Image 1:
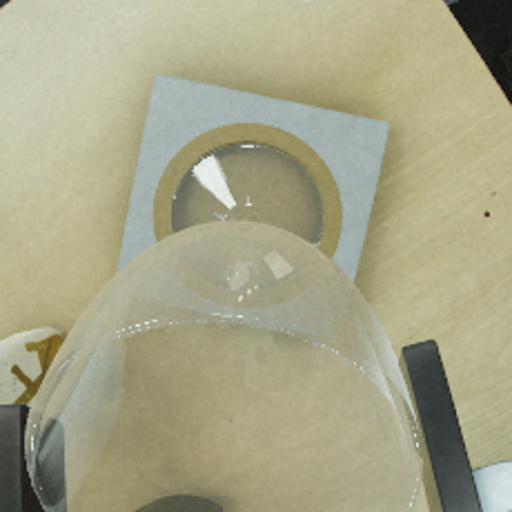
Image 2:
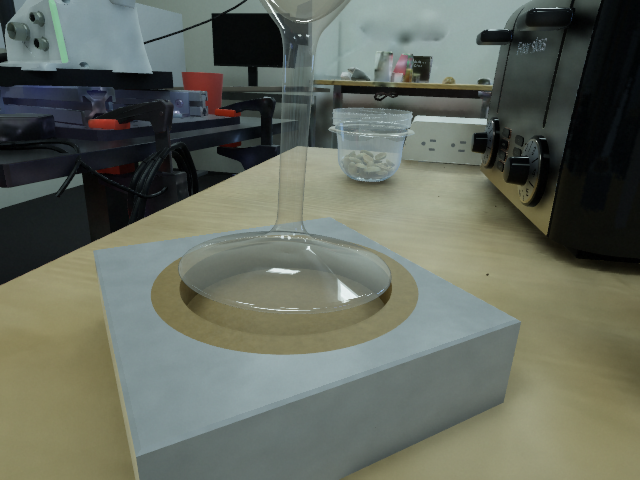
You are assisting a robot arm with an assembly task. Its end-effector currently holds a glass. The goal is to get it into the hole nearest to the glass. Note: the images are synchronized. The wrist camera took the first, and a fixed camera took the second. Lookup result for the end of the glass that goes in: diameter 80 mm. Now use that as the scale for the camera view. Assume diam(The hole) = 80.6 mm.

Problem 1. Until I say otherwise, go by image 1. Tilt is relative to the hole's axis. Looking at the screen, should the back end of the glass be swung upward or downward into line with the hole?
upward
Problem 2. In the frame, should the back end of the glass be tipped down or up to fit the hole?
up
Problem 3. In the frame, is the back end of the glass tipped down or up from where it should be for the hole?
down
